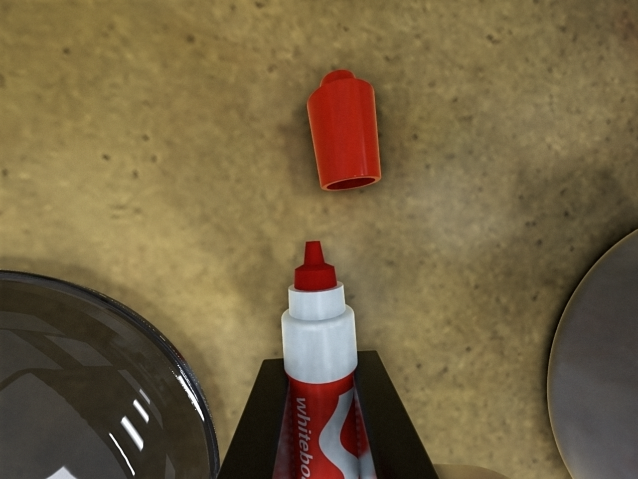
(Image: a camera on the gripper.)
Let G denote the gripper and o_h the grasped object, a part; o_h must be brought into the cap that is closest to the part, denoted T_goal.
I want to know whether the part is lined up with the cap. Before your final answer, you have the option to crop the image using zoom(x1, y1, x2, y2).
zoom(120, 140, 450, 470)
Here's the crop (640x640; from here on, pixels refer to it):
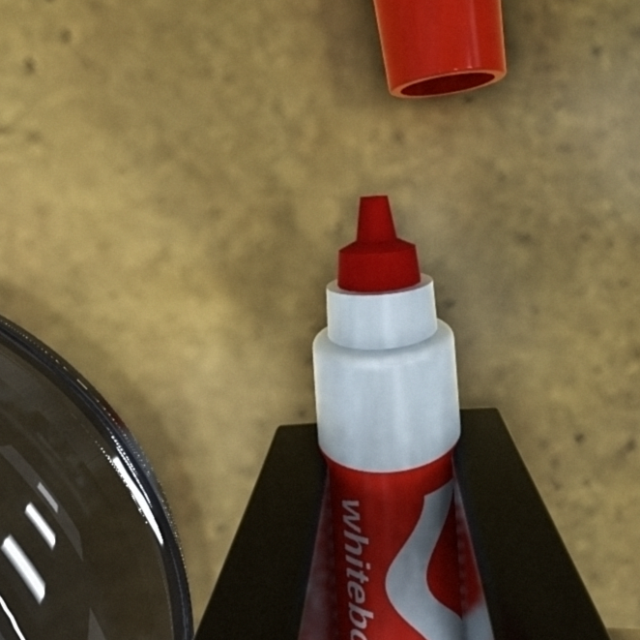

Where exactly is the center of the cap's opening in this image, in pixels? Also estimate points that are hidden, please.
(446, 85)

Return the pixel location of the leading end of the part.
(373, 196)

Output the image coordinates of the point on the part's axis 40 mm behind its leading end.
(396, 534)

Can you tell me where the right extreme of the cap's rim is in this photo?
(494, 78)

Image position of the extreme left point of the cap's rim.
(400, 92)

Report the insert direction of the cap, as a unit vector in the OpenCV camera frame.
[-0.13, -0.99, -0.04]

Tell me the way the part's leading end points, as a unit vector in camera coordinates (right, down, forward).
[-0.07, -1.00, -0.02]

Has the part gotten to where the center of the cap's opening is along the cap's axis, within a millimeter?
No

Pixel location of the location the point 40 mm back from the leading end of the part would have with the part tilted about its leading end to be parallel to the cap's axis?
(418, 527)

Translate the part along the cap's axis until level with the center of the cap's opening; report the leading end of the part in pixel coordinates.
(357, 78)

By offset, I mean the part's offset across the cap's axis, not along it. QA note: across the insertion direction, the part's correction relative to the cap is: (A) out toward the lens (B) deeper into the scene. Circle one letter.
B

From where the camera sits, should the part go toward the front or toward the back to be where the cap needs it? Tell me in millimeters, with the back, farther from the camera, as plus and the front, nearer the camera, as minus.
+13 mm

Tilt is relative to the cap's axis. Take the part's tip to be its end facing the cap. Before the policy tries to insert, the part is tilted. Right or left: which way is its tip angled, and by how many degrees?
Right, 4 degrees

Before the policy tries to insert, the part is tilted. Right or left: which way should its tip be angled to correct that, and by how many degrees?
Left, 4 degrees

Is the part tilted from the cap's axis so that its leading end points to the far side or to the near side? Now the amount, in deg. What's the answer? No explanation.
Far side, 1°

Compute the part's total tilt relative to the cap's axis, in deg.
4°
